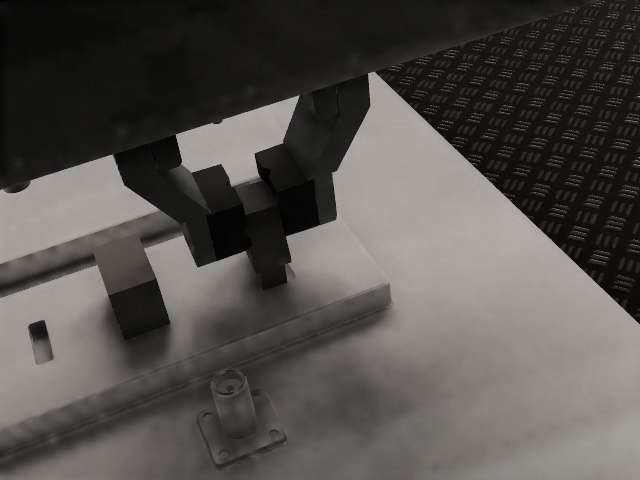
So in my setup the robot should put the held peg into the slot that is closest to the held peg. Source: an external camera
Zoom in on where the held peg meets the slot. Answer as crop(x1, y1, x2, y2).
crop(180, 160, 350, 330)
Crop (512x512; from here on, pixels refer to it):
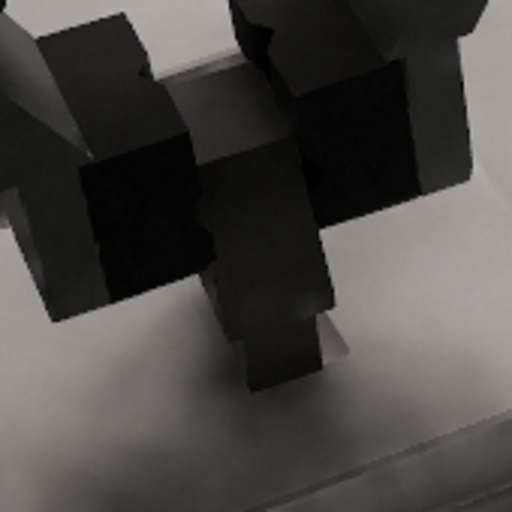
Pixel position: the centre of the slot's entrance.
(274, 305)
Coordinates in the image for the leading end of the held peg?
(254, 308)
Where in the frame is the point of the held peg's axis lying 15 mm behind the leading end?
(236, 197)
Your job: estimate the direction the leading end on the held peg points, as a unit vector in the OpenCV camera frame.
[0.06, 0.66, 0.75]
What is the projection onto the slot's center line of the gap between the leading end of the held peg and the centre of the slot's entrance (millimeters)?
1.9
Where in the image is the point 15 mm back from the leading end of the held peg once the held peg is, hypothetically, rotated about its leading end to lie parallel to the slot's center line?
(227, 177)
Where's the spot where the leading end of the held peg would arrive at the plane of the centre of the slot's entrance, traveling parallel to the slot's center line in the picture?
(257, 324)
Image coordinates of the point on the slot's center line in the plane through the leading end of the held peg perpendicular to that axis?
(270, 289)
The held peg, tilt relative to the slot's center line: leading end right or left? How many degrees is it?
2° left
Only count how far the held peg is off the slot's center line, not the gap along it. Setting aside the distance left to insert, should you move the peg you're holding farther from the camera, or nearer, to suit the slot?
Farther
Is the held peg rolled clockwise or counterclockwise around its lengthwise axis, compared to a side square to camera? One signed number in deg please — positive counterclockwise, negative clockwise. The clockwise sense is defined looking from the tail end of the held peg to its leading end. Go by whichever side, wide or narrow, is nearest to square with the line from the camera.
12
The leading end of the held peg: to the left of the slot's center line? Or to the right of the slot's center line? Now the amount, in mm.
1.8 mm left
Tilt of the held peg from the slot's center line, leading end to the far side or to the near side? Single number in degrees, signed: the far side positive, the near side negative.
10
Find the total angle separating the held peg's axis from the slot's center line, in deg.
10
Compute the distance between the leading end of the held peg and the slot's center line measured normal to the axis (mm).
2.8
